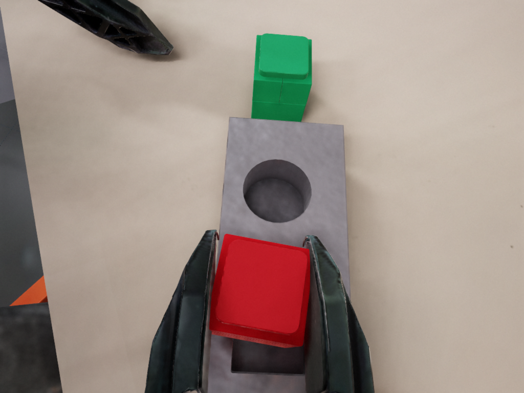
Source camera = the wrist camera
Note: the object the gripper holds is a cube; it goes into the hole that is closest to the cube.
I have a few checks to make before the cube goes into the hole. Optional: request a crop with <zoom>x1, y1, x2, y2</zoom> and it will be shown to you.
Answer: <zoom>140, 160, 370, 390</zoom>
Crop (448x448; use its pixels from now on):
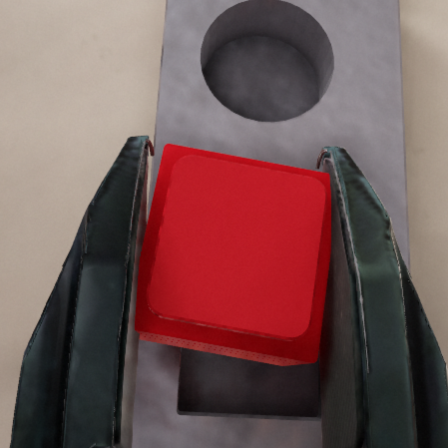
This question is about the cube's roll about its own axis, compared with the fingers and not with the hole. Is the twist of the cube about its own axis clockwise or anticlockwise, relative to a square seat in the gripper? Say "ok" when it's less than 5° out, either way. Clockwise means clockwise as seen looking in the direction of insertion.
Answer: Clockwise
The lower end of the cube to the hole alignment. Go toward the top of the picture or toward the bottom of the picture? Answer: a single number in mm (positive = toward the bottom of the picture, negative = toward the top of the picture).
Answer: 11.6
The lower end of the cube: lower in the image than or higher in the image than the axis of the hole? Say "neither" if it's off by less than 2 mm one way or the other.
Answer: Higher
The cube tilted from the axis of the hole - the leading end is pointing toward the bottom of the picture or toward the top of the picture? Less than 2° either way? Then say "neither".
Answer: neither
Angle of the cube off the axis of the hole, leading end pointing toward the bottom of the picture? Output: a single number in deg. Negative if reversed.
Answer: -0.4
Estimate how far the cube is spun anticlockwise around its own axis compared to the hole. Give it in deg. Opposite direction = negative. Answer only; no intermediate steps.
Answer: -7.3
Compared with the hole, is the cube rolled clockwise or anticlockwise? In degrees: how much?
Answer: Clockwise, 7.3°
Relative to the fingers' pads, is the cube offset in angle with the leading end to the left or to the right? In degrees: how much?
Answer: Right, 0.6°
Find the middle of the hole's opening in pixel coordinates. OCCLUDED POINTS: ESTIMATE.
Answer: (259, 333)
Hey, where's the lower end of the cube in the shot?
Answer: (224, 275)
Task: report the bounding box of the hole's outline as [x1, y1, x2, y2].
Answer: [175, 251, 336, 422]
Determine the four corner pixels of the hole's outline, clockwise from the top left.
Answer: (186, 251), (335, 259), (336, 422), (175, 414)
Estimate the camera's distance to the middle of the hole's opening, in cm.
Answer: 17.6 cm
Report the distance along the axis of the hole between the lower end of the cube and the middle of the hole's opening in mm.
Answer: Unclear from nearly end-on: probably 0 to 16 mm. A look from the side would settle it.
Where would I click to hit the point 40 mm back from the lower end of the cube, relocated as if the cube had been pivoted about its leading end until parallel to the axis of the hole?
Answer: (235, 244)
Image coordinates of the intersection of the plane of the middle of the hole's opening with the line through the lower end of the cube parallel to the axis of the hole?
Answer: (223, 278)
